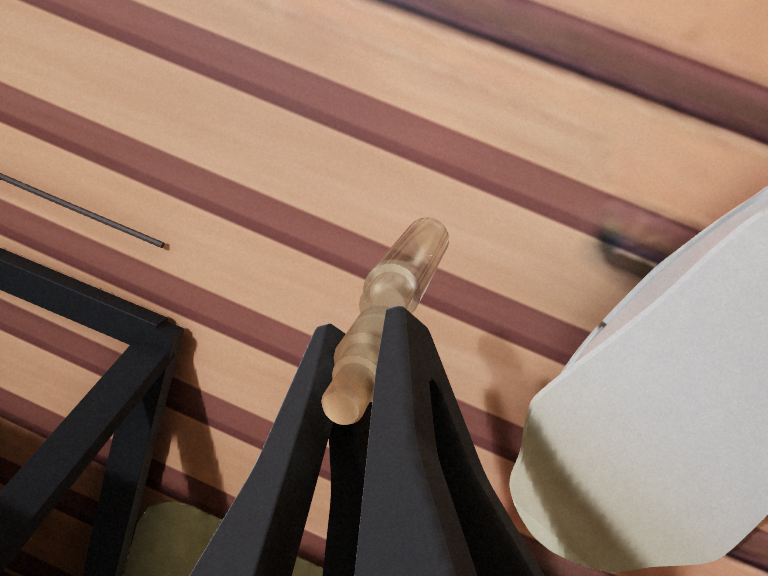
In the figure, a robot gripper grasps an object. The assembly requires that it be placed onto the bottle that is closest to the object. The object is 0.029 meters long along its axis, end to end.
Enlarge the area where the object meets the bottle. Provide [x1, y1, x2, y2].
[280, 240, 480, 440]
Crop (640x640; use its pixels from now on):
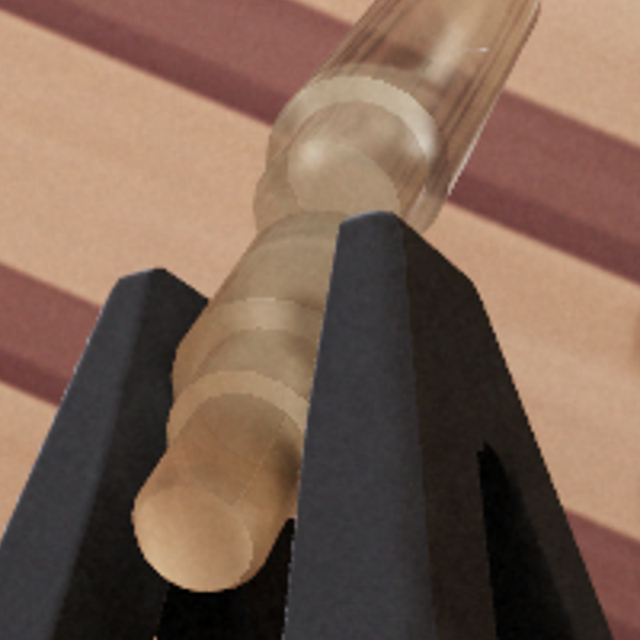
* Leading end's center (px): [333, 304]
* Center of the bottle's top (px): [326, 213]
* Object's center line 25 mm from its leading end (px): [216, 501]
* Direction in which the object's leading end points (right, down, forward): [0.27, -0.39, 0.88]
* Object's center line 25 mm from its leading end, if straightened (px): [237, 463]
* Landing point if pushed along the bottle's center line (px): [345, 283]
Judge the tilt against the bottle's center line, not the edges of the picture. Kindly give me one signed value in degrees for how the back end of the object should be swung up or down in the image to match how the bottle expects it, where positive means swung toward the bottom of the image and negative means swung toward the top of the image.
-6°
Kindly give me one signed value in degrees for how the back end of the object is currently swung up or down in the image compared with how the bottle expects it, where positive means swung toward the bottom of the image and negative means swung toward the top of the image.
+6°
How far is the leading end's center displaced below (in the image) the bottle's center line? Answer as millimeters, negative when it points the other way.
5.0
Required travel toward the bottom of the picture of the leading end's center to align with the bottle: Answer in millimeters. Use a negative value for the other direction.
-5.0
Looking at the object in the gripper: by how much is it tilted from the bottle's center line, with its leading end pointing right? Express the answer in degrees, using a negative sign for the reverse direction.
3
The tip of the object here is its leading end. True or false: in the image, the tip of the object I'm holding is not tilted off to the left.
True
